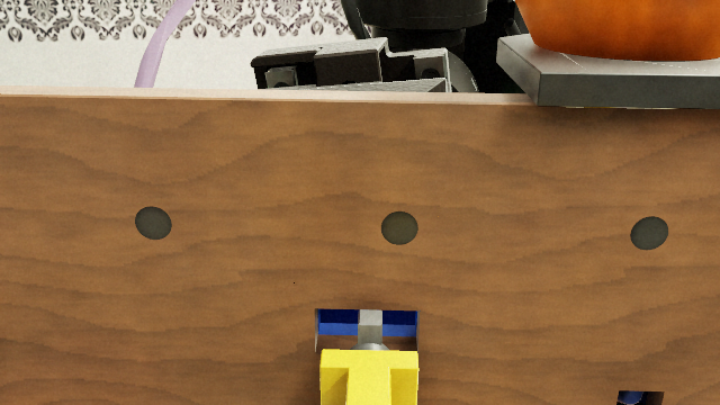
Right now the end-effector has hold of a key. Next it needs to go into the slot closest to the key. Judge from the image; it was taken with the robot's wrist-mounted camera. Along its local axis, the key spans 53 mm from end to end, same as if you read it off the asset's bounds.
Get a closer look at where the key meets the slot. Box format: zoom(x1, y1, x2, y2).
zoom(270, 215, 460, 405)
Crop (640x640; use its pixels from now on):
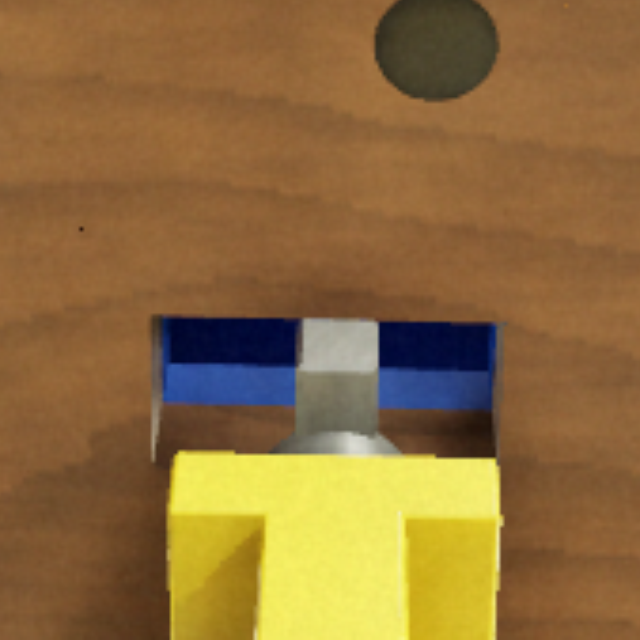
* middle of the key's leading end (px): [336, 441]
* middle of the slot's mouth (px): [326, 395]
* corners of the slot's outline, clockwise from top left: [151, 317], [504, 325], [496, 472], [153, 463]
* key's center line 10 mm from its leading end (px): [333, 580]
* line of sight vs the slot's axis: 33 deg
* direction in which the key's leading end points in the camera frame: [0.02, -0.48, 0.88]
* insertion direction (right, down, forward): [0.03, -0.39, 0.92]
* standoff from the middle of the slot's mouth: 1 mm
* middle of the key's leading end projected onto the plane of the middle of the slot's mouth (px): [336, 430]
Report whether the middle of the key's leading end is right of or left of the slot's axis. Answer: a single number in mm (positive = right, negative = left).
+1
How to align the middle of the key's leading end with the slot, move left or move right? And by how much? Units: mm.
left, 1 mm
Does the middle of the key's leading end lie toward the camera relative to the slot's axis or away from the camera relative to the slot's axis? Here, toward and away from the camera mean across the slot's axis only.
away
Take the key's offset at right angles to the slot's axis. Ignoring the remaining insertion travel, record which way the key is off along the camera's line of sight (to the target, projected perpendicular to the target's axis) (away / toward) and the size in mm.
Away, 2 mm
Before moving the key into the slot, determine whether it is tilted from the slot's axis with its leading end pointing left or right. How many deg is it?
0 deg
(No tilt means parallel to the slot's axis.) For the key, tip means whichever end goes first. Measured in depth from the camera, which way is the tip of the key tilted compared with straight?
Toward the camera
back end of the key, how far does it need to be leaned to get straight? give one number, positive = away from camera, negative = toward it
-6°
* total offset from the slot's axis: 2 mm
